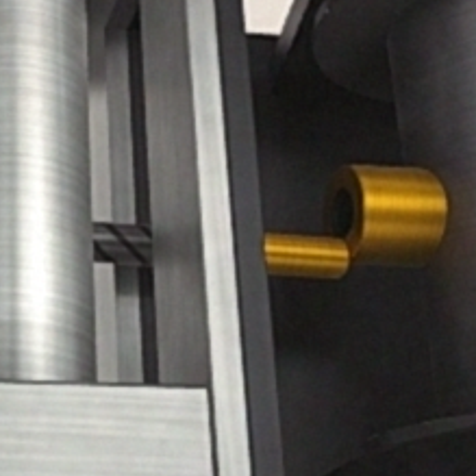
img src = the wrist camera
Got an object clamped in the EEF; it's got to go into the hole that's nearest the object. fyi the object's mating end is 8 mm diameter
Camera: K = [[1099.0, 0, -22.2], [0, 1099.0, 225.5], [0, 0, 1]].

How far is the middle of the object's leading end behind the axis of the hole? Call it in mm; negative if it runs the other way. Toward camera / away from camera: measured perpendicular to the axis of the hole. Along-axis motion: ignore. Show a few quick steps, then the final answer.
Leading end at [341, 258], hole at [342, 214]
Gap along the axis ≈ 0.5 mm
Pushed straight in, it lands at [343, 258]
Its miss has a component of 3.3 px toward the viewer
Scale that way ≈ 2.09 px/mm
Offset = 3.3 / 2.09 = 1.6 mm
=> -1.6
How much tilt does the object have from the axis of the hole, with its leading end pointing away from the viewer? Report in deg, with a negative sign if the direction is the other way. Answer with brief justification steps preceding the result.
Leading end at [341, 258]
30 mm back along its center line: [199, 249]
If it were straight, that would be at [195, 252]
The difference has a component of 3.3 px toward the viewer
At about 1.47 px/mm, that's 3.3 / 1.47 = 2.2 mm
Its rear end leans asin(2.2 / 30) = 4° that way, so its leading end points away from the viewer
=> +4
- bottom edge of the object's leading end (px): [340, 278]
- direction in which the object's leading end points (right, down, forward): [0.98, 0.07, 0.17]
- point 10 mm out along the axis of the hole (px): [294, 212]
